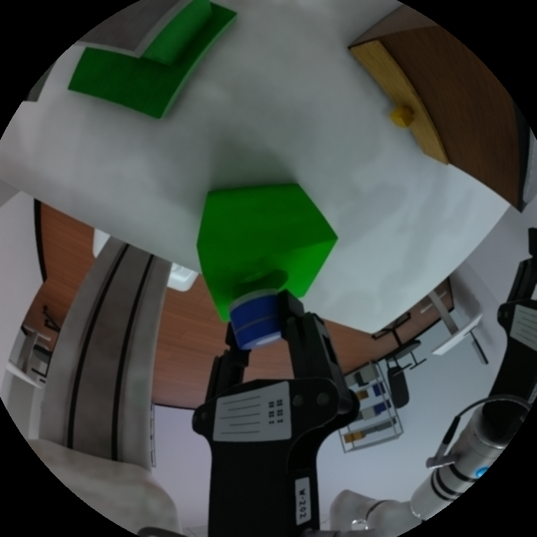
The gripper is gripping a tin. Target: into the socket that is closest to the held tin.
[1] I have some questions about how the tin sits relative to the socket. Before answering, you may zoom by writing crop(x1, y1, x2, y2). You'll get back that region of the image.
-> crop(170, 230, 320, 380)
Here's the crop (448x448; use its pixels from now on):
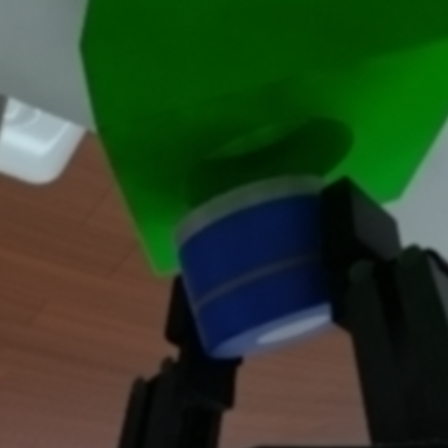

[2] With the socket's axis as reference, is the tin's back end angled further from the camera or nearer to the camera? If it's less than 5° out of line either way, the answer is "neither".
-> neither

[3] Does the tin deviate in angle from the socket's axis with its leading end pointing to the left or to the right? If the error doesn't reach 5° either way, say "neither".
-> neither

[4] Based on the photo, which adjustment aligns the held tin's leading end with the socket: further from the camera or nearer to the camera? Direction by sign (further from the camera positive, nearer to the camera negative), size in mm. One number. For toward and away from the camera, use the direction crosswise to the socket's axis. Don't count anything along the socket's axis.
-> 4

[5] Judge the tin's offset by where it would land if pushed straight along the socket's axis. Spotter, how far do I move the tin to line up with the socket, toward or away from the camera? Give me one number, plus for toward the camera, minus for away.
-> -4 mm

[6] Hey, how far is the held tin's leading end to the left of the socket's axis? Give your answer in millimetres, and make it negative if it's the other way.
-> 7

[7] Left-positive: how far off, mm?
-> 7 mm
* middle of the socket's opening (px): x=269, y=169
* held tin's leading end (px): x=253, y=216
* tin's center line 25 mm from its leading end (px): x=290, y=321
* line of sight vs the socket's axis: 67°
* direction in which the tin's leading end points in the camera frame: [-0.33, -0.82, 0.46]
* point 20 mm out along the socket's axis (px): x=298, y=246
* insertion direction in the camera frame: [-0.34, -0.82, 0.45]
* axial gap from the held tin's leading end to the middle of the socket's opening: 11 mm
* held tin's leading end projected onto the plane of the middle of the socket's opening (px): x=238, y=173
